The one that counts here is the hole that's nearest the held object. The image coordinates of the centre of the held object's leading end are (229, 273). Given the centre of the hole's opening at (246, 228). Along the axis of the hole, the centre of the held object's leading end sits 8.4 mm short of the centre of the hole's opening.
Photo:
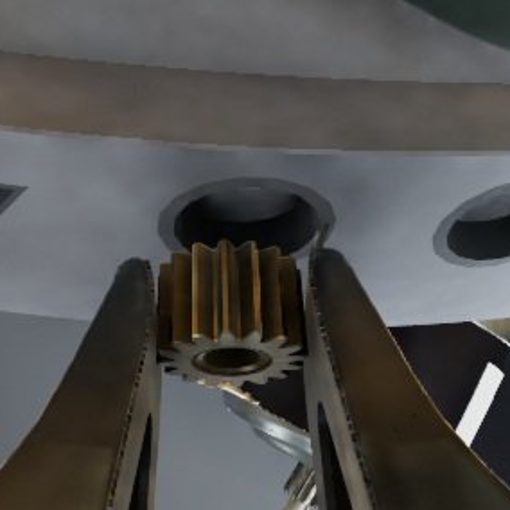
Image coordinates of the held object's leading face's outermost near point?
(226, 238)

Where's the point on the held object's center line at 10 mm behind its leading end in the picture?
(231, 341)

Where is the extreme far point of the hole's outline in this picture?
(247, 264)

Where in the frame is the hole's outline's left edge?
(173, 231)

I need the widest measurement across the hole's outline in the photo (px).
147 px

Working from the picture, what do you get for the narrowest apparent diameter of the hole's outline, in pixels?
77 px

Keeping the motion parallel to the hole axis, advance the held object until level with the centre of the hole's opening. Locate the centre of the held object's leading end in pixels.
(226, 221)

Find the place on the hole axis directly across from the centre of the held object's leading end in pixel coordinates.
(249, 279)

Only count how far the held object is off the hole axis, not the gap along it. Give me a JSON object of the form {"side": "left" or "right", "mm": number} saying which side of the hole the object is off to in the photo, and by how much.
{"side": "left", "mm": 2.7}

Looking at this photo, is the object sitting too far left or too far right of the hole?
It's sitting too far left.

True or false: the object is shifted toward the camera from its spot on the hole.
True

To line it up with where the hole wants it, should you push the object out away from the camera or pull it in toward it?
Push out

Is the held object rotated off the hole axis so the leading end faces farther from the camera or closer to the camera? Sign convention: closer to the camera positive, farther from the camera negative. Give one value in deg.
1

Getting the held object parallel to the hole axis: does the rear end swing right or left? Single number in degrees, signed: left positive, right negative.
-1
